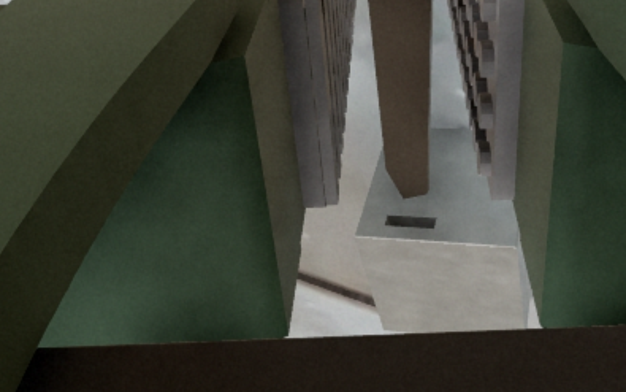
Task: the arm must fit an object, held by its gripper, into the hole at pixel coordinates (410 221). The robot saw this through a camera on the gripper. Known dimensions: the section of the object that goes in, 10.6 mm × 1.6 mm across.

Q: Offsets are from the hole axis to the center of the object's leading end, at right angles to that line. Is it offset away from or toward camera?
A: Away

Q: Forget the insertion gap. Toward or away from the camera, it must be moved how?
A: Toward the camera

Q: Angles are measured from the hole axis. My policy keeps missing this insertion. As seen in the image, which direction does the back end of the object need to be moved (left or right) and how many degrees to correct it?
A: Left, 6 degrees

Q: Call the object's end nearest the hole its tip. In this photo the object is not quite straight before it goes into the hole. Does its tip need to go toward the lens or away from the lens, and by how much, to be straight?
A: Toward the lens, 5°

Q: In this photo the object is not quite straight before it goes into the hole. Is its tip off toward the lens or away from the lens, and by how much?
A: Away from the lens, 5°

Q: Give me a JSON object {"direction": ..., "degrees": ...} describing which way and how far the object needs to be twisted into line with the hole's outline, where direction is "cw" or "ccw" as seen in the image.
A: {"direction": "ccw", "degrees": 6}

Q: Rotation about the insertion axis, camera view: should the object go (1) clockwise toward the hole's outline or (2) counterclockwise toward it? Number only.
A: 2
